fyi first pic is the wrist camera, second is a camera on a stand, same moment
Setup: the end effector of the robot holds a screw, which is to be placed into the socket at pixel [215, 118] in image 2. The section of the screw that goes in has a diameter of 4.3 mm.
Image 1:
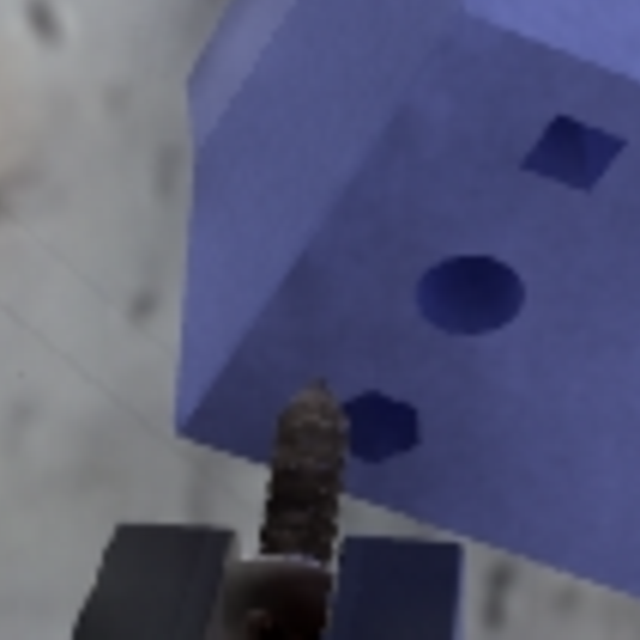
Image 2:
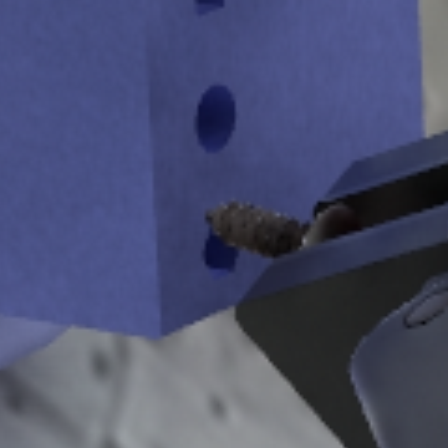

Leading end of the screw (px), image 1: [318, 383]
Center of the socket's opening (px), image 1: [469, 295]
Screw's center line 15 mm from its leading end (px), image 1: [283, 620]
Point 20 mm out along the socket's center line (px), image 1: [482, 592]
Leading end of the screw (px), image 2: [208, 215]
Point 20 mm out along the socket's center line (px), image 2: [394, 142]
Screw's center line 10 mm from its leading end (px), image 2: [293, 241]
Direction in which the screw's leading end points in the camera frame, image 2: [-0.78, -0.25, 0.58]
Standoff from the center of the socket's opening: 3 mm
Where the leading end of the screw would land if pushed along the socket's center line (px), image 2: [181, 211]
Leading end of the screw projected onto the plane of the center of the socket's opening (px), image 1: [319, 341]
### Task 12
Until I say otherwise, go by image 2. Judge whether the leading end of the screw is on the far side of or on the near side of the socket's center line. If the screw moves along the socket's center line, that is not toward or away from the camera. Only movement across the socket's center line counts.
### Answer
Near side
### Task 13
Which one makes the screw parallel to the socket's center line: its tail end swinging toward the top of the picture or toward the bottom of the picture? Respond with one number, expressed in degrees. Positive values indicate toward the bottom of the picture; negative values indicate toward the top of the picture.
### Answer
-8
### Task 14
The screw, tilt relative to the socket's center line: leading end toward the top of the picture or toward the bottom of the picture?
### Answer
Up
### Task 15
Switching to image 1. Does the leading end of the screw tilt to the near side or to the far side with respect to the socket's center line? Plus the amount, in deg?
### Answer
Near side, 4°
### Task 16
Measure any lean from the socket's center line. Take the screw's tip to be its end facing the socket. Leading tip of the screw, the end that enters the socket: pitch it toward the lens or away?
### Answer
Away
